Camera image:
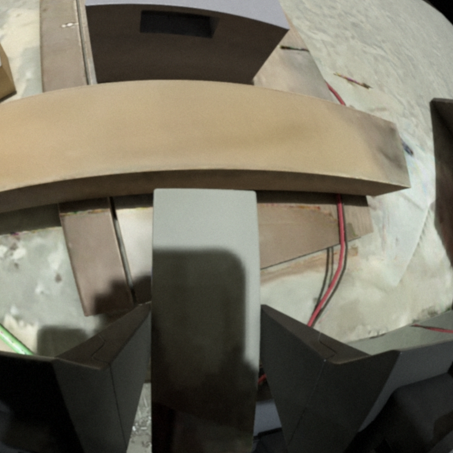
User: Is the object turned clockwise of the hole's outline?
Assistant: No.
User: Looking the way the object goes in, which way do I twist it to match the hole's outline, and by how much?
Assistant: Clockwise, 10°
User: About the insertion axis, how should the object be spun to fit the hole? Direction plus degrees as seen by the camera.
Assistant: CW 10°
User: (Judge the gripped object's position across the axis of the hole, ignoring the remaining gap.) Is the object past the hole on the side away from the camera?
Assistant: Yes
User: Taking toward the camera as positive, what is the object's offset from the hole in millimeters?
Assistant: -4.3 mm
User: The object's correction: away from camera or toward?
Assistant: Toward the camera.
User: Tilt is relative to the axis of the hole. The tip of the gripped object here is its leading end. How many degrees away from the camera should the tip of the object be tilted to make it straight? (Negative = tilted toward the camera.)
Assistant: -9°
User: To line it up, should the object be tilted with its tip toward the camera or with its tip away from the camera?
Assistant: Tilt it 9° with its tip toward the camera.
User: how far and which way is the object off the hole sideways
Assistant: 6.6 mm right
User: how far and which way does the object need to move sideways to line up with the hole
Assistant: 6.6 mm left
